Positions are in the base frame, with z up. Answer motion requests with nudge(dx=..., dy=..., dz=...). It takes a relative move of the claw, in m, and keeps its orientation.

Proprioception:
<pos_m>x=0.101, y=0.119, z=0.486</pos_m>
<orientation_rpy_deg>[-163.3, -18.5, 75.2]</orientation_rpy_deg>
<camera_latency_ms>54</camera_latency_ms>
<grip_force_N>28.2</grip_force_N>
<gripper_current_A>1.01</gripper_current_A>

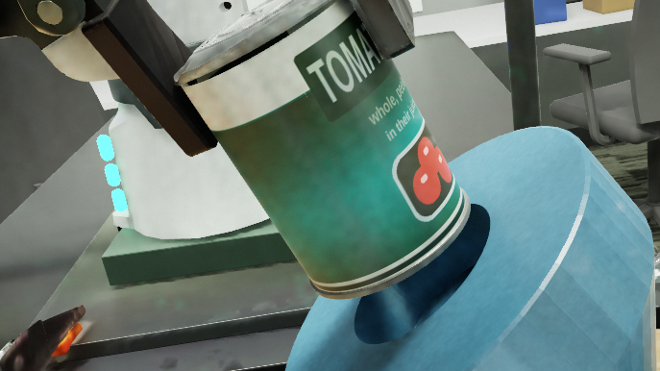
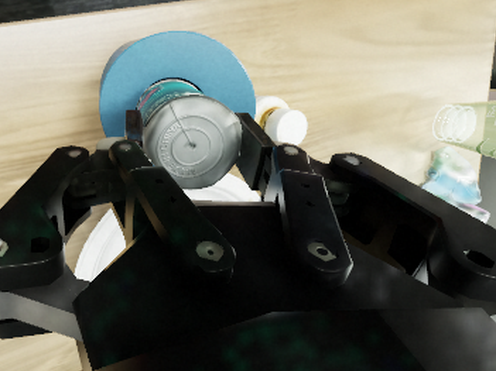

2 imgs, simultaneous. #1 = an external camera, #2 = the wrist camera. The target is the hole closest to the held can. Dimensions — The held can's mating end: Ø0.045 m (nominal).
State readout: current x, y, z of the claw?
x=0.101, y=0.119, z=0.486
